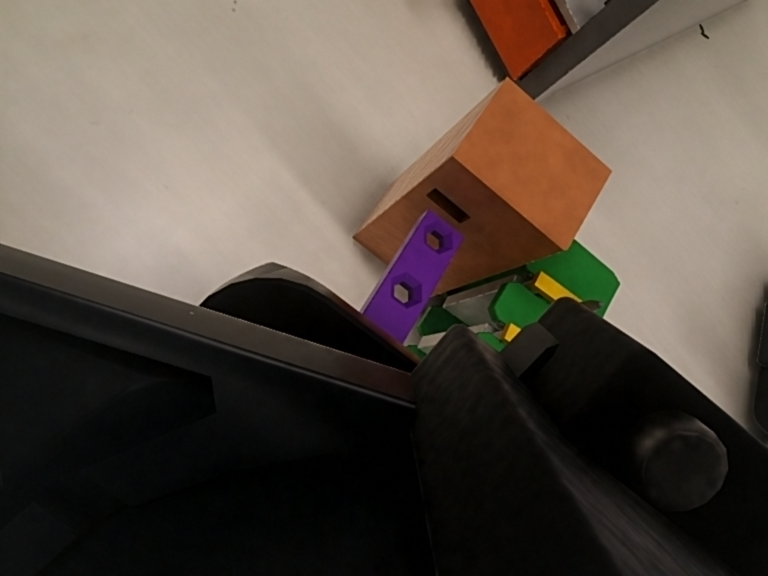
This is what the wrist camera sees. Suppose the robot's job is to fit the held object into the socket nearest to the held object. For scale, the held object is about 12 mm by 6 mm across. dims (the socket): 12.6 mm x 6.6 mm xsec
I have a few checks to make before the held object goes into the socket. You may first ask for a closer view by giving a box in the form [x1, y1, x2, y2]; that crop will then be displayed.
[310, 160, 530, 380]
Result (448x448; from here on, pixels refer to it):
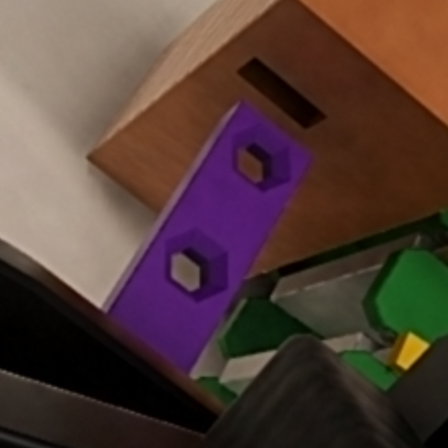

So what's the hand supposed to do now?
Swing the held object's rear end 2° left and 10° to the far side, pivoting on its leading end. Move the held object 2 mm left and 2 mm to the far side. Then push it straight in.

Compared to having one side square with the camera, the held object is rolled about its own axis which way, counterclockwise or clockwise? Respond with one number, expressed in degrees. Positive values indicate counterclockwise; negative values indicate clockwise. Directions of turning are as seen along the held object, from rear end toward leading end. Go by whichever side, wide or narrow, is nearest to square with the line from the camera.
-12

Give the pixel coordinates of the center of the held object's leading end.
(268, 136)

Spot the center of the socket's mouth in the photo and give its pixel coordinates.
(281, 94)

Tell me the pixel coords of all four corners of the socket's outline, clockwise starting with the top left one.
(234, 71), (255, 56), (328, 117), (305, 130)

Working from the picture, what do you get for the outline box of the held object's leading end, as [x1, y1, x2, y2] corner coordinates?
[221, 98, 315, 172]

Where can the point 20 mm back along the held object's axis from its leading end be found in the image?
(198, 250)

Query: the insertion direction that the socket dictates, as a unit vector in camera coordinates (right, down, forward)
[0.53, -0.78, 0.32]

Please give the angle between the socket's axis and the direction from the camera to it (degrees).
62

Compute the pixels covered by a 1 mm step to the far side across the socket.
3.6

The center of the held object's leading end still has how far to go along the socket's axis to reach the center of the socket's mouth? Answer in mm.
7 mm

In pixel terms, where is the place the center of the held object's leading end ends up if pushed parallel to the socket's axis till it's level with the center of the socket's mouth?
(295, 95)

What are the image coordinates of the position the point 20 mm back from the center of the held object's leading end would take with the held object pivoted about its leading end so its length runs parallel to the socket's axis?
(187, 256)
